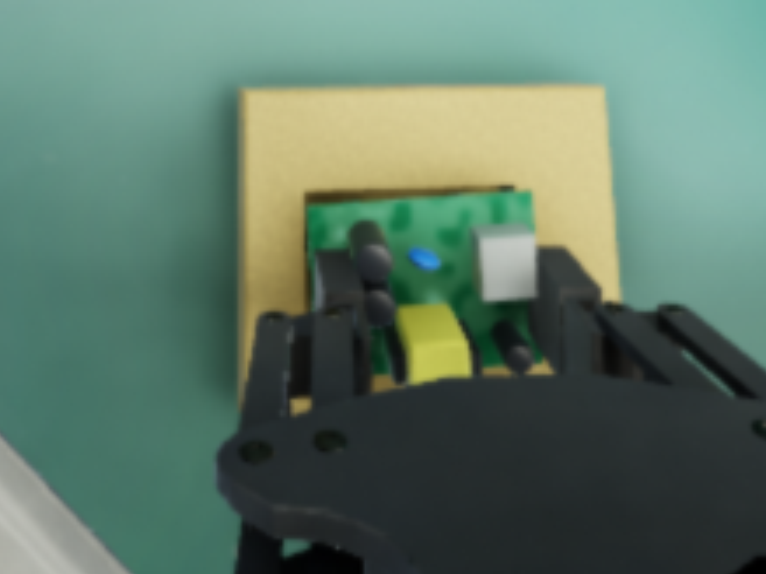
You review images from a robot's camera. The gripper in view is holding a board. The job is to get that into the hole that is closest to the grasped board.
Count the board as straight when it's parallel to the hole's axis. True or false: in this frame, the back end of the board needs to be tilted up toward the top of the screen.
True

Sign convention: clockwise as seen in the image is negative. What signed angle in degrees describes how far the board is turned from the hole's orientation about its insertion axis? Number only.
4

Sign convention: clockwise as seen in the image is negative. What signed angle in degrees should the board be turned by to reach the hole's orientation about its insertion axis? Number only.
-4

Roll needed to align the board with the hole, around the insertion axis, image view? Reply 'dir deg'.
cw 4

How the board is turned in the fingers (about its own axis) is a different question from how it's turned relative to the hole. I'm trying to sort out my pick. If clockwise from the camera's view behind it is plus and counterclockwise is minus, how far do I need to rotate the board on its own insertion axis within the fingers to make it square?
3°

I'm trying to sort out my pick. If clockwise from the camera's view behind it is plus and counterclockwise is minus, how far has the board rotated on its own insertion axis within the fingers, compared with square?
-3°

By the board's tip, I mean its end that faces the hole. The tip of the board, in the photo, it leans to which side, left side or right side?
right

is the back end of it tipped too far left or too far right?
left
